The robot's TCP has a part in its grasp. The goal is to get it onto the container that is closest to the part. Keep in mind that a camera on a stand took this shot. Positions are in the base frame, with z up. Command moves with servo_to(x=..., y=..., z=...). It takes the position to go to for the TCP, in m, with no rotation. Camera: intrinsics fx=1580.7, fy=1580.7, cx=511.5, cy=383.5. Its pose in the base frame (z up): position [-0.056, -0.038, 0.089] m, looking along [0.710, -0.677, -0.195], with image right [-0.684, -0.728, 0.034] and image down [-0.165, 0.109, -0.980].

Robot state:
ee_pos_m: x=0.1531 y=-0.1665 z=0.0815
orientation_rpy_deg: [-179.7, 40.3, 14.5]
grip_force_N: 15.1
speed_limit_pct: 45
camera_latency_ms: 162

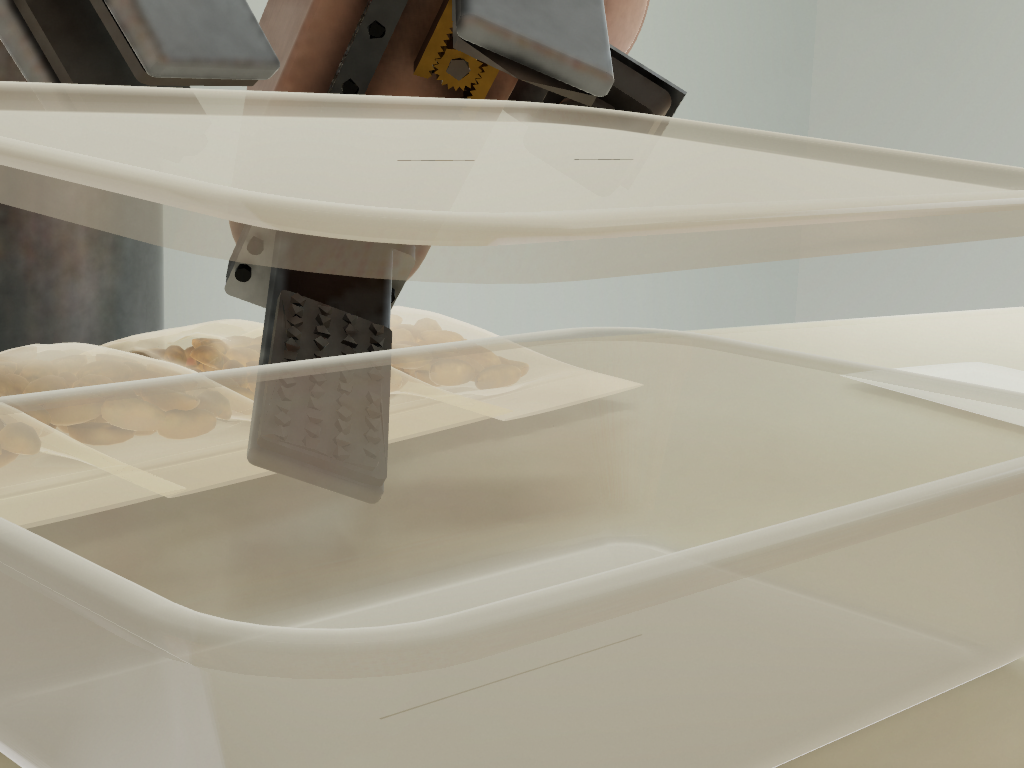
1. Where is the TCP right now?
x=0.1531 y=-0.1665 z=0.0815
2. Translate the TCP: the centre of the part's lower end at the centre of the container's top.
servo_to(x=0.1563, y=-0.1743, z=0.0455)
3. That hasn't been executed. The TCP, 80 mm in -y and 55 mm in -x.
servo_to(x=0.0981, y=-0.2465, z=0.0815)
